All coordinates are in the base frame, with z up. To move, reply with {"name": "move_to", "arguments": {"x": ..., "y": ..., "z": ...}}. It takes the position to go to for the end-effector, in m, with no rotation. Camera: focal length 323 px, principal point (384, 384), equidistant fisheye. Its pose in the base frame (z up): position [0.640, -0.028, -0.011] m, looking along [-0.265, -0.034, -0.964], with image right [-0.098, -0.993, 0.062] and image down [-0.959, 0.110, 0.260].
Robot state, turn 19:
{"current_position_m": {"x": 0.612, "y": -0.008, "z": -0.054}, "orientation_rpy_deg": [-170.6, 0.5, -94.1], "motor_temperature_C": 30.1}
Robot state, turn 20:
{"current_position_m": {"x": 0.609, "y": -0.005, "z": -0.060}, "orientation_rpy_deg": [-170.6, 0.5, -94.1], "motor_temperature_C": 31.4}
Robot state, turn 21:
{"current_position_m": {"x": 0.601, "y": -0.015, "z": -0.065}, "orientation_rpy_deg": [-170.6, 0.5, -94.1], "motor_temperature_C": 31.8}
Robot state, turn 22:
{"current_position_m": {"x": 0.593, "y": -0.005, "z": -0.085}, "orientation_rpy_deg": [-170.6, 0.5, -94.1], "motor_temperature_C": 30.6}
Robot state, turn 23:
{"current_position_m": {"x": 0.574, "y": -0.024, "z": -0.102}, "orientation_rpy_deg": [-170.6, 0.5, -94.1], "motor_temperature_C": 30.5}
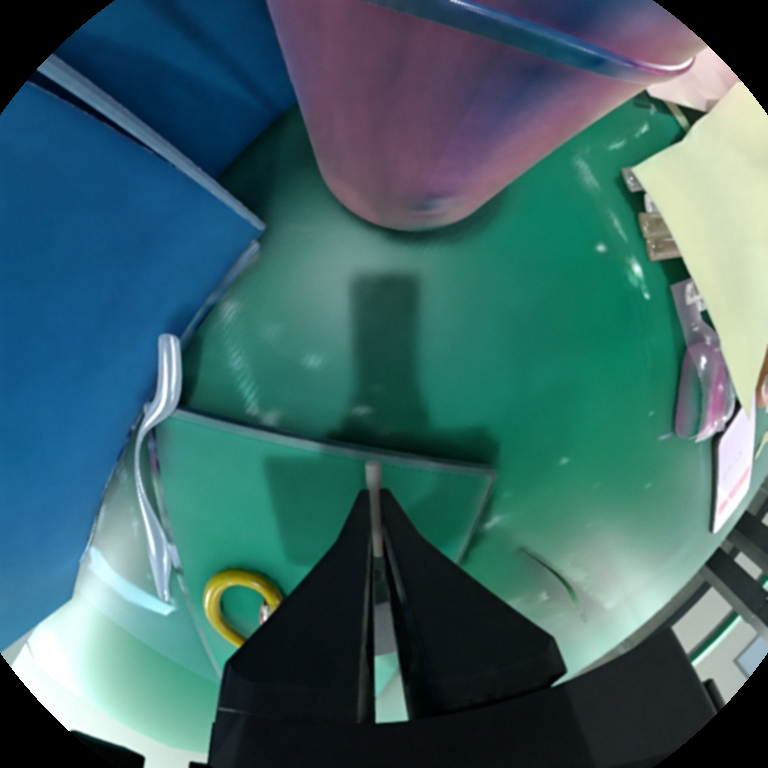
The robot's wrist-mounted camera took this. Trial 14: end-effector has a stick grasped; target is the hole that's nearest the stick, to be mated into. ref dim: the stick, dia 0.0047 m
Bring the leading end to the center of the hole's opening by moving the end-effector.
{"name": "move_to", "arguments": {"x": 0.564, "y": -0.021, "z": -0.100}}
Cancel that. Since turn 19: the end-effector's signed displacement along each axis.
{"x": -0.038, "y": -0.016, "z": -0.048}
